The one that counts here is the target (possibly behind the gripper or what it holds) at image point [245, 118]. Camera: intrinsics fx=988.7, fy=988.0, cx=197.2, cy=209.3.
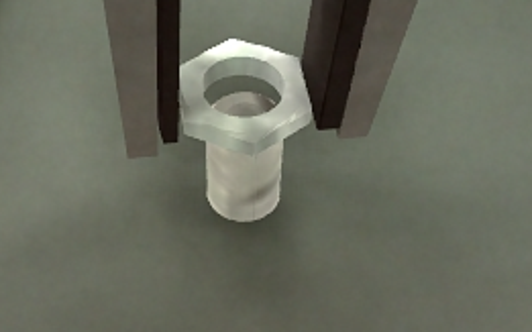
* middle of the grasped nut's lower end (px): (241, 104)
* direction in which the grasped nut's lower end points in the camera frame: [-0.01, 0.60, 0.80]
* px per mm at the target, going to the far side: 5.5
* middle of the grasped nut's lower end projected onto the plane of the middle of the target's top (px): (241, 113)
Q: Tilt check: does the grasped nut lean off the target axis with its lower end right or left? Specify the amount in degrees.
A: 2° left
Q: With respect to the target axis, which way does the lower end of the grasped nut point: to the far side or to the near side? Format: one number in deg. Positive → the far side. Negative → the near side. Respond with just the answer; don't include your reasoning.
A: -2
